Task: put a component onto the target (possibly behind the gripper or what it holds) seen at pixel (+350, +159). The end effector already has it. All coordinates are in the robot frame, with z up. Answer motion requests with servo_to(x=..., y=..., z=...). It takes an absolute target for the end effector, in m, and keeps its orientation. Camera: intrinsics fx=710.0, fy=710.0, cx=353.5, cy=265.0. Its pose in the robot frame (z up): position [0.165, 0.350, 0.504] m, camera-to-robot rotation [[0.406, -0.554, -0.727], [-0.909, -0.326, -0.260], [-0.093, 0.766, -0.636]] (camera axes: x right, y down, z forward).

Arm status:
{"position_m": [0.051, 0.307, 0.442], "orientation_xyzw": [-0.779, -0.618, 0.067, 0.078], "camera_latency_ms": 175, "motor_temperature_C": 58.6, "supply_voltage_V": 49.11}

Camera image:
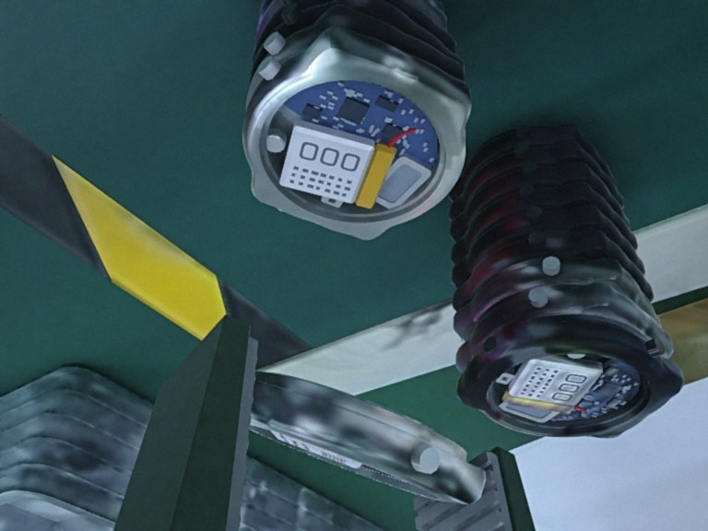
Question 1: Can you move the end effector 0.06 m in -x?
servo_to(x=-0.009, y=0.307, z=0.442)
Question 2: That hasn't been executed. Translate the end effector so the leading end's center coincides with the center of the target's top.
servo_to(x=0.070, y=0.322, z=0.398)
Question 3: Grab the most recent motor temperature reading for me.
58.6 C
